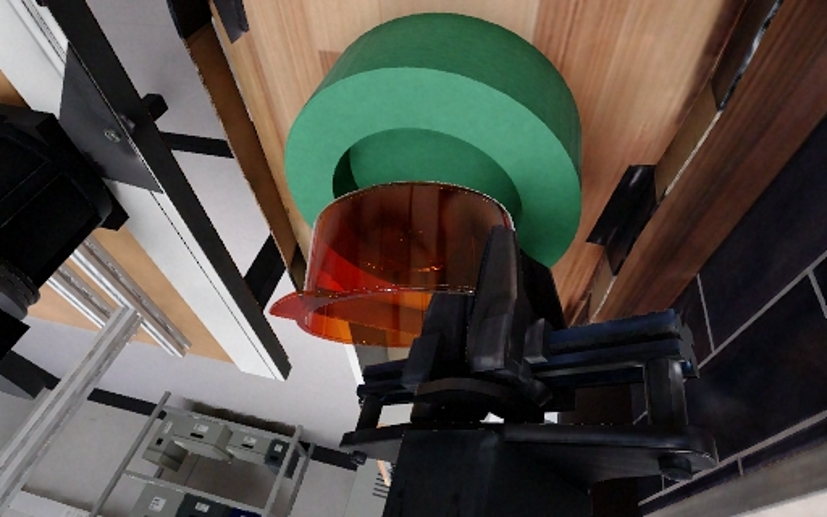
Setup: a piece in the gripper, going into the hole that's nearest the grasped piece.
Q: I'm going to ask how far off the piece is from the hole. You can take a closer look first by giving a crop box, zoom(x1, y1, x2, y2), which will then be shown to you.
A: zoom(240, 40, 580, 380)
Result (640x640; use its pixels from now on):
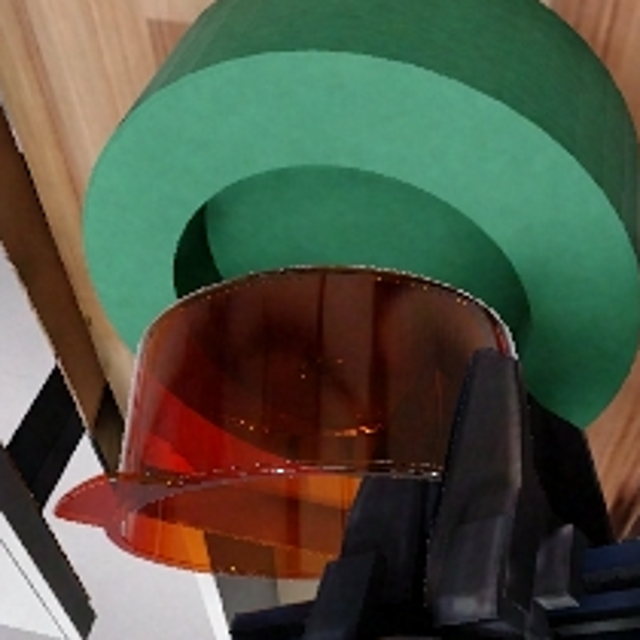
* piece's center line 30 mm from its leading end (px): [328, 496]
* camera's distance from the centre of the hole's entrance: 18.5 cm
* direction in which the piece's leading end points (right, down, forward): [-0.02, -0.92, 0.39]
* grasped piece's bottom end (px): [325, 360]
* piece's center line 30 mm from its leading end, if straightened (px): [288, 474]
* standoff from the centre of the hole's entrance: 0.015 m
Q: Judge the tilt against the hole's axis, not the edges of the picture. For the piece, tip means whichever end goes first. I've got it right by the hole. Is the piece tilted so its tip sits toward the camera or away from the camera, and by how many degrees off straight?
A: Tip toward the camera, 13°
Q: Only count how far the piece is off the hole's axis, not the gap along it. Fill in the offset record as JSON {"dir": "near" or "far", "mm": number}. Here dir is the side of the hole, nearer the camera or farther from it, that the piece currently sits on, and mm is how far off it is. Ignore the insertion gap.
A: {"dir": "near", "mm": 2}
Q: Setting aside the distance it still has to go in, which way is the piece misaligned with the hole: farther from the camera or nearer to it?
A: Nearer
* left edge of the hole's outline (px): [173, 266]
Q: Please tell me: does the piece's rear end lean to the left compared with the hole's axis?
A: no
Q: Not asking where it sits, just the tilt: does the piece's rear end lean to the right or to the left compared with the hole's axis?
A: right
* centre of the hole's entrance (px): [346, 322]
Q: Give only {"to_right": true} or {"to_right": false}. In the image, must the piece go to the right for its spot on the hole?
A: {"to_right": true}
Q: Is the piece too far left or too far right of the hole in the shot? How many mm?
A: Left, 2 mm
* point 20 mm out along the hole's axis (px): [325, 388]
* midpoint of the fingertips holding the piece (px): [493, 398]
